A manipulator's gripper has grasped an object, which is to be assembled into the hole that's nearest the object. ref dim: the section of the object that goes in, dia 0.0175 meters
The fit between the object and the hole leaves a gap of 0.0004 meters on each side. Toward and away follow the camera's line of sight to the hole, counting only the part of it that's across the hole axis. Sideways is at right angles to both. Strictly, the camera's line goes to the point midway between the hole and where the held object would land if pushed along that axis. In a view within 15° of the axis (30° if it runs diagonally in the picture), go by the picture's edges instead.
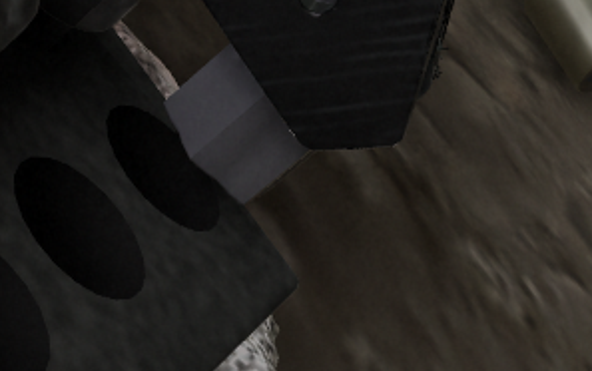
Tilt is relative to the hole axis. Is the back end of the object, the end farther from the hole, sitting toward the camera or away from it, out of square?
Away from it

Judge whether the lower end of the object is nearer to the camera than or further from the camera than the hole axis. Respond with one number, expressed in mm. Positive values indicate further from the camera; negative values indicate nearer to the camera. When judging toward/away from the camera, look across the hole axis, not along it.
2

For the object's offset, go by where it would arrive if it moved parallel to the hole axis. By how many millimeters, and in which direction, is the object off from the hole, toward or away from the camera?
2 mm away from the camera

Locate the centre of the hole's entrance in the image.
(163, 168)

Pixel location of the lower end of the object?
(213, 150)

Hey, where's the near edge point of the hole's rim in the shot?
(136, 190)

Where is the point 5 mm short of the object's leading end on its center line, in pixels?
(244, 124)

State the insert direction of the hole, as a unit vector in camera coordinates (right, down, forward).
[-0.69, 0.55, 0.46]

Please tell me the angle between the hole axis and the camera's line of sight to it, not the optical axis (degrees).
64°

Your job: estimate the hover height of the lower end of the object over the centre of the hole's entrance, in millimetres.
6 mm

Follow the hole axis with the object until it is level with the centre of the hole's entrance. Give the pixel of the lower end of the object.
(180, 177)
